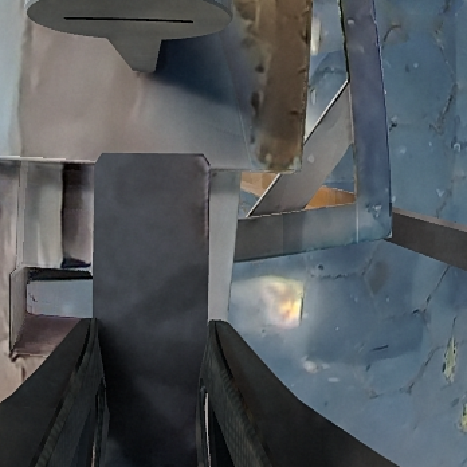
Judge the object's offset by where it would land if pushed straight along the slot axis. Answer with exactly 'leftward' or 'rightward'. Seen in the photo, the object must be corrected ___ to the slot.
leftward
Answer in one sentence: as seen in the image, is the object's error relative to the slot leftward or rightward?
Its error is rightward.
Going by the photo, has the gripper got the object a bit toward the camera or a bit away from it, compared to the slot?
A bit away from the camera, 4.7 mm.
